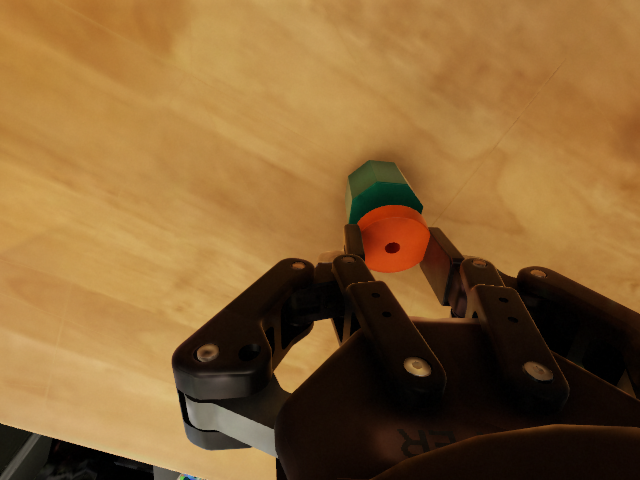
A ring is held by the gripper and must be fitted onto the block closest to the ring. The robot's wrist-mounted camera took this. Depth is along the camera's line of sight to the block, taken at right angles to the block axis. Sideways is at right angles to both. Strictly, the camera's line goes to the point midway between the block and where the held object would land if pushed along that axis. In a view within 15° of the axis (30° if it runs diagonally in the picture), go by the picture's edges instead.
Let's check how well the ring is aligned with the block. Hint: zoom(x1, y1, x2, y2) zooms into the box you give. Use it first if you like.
zoom(320, 160, 450, 290)
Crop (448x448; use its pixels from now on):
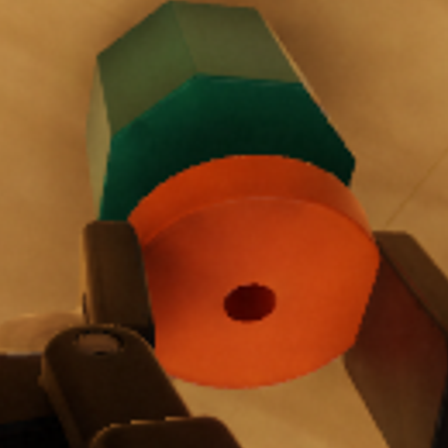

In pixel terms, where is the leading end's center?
(240, 255)

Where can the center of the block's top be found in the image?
(224, 195)

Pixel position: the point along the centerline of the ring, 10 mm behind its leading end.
(249, 301)

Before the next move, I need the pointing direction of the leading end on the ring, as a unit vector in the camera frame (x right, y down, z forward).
[0.02, -0.66, 0.75]

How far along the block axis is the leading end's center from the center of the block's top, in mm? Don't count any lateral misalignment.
10.4 mm

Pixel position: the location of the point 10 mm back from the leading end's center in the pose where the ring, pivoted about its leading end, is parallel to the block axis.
(252, 290)

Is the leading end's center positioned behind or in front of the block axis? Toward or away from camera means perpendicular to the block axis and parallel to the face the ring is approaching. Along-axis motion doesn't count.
Behind

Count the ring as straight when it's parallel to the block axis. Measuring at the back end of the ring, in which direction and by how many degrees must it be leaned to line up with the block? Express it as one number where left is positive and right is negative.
-5°

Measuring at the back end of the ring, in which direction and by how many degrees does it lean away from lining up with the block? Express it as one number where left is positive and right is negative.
+5°

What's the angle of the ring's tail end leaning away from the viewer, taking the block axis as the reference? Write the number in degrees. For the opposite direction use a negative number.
11

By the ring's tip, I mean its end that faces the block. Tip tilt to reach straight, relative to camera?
11° away from the camera.
